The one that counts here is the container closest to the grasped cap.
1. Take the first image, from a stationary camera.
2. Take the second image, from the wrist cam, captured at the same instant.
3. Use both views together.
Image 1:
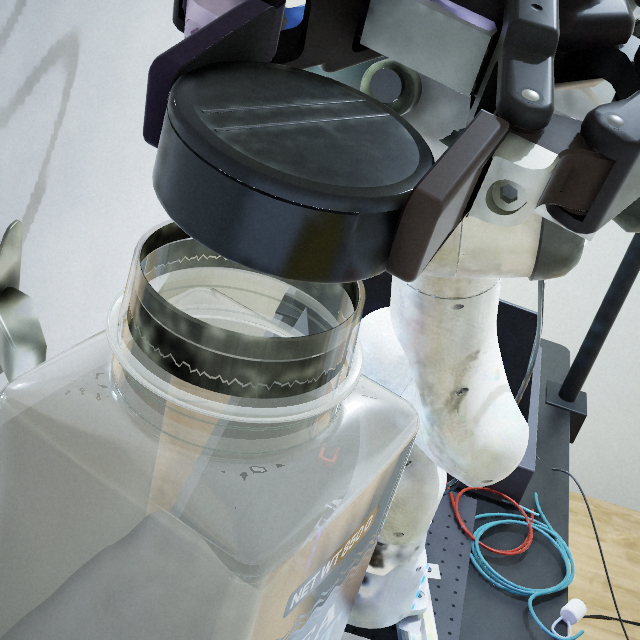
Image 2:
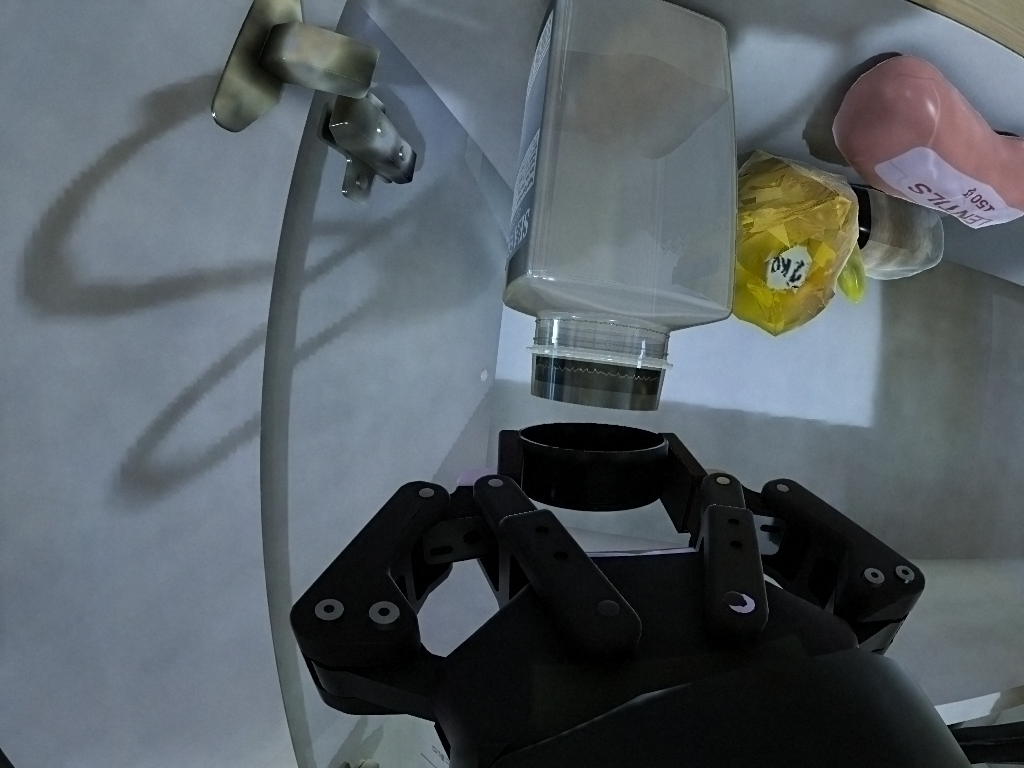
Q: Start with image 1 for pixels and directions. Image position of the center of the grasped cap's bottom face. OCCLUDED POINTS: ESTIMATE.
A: [281, 204]

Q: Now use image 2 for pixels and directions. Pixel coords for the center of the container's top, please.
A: [594, 401]

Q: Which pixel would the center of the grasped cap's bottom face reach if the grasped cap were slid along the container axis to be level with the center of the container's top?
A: [596, 403]

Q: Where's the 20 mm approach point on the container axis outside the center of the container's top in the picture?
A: [587, 452]

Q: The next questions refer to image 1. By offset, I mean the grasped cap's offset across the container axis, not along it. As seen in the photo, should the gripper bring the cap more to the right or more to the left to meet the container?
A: It should bring it more to the left.

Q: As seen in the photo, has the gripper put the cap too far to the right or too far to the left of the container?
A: It has put it too far to the right.

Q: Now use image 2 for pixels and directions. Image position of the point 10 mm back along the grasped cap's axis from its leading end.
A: [590, 462]

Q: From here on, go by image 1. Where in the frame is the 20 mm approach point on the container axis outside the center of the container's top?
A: [271, 185]

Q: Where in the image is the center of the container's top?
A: [251, 271]

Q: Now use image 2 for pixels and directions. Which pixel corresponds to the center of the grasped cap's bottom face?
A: [592, 435]

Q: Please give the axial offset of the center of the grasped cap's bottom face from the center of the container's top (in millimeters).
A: 11.3 mm

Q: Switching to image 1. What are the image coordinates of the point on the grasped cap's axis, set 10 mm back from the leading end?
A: [294, 163]

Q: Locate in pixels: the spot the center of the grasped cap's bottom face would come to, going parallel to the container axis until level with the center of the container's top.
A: [271, 250]

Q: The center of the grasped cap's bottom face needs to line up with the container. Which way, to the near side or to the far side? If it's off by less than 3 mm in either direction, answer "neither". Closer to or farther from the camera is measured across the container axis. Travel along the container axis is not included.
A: Near side

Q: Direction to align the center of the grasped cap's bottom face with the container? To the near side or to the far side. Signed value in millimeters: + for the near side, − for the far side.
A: 10.2

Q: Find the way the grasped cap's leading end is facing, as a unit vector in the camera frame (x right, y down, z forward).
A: [-0.29, 0.77, 0.57]

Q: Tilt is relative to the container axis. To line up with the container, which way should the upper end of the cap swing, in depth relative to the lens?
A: Away from the lens

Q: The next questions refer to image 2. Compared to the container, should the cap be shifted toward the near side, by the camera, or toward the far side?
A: Toward the far side, 10.6 mm.
